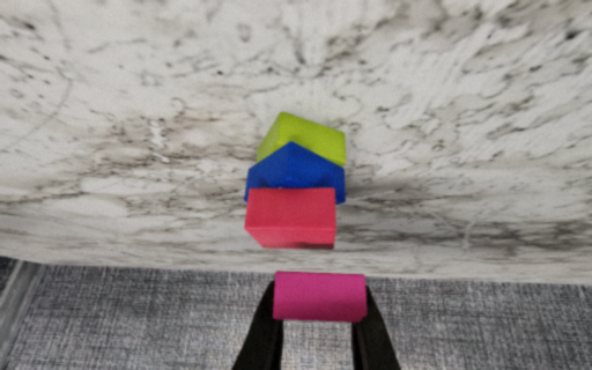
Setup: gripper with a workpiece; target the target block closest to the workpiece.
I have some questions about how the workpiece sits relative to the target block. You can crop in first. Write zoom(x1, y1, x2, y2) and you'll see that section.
zoom(230, 160, 440, 370)
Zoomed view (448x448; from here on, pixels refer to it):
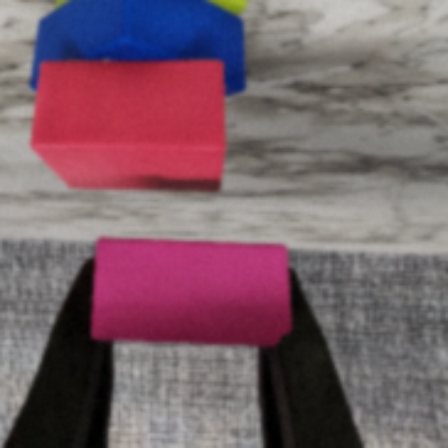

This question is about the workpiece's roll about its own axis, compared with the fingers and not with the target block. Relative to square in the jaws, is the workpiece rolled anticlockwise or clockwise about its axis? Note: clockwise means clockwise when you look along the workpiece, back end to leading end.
clockwise

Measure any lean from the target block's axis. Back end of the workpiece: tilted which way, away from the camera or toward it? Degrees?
Away from the camera, 3.7°

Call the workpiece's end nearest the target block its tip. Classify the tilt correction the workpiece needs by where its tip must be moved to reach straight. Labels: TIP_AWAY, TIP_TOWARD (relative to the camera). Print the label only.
TIP_AWAY

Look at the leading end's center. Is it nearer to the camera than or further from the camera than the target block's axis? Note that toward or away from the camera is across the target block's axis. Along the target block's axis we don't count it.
further

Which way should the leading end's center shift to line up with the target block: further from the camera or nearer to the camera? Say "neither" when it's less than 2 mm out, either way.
nearer

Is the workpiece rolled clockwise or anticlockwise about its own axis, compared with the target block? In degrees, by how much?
clockwise, 5.7 degrees

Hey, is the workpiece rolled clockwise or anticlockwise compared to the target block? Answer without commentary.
clockwise

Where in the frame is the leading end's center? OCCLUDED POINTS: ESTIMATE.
(185, 246)

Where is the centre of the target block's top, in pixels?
(135, 173)

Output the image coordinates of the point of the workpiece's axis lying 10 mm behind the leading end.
(185, 306)

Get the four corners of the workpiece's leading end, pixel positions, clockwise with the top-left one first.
(96, 236), (288, 243), (253, 253), (107, 247)

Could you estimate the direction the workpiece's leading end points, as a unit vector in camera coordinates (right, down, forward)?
[0.04, -0.93, 0.37]

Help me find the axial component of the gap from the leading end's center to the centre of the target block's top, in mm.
10.7 mm

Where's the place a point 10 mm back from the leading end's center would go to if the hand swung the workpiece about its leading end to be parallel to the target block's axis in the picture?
(184, 306)

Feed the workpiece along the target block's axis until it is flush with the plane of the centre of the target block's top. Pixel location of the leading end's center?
(186, 186)
